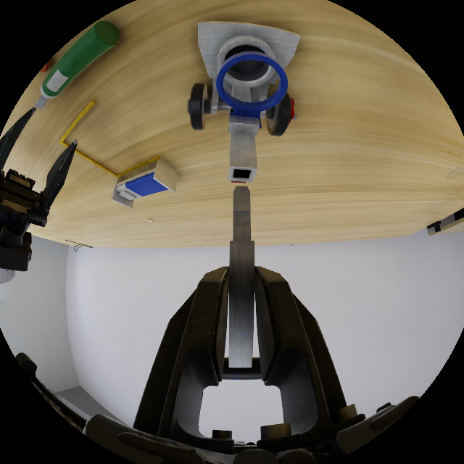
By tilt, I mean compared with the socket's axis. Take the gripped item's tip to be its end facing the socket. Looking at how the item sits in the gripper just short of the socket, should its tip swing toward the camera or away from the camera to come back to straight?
Its tip should swing 3° away from the camera.
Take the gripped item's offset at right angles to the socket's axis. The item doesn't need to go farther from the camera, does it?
No, it doesn't.
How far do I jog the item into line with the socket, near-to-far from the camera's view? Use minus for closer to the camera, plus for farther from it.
-2 mm
